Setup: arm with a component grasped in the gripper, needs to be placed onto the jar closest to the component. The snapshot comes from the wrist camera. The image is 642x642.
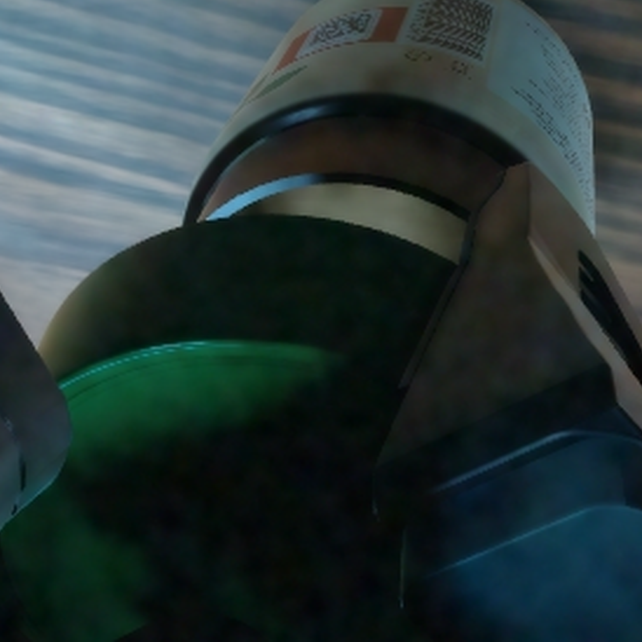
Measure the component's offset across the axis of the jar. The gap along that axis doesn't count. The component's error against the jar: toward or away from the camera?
Toward

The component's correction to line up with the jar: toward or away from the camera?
Away

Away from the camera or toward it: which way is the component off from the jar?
toward

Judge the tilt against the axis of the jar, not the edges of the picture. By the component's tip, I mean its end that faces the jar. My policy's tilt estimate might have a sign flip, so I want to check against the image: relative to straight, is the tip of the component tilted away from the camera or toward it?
The tip is tilted toward the camera.

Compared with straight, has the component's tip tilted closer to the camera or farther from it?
Closer to the camera.

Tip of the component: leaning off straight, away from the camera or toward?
Toward

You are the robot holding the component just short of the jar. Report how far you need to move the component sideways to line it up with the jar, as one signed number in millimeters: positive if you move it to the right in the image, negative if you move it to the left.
+3.4 mm

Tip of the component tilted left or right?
Left
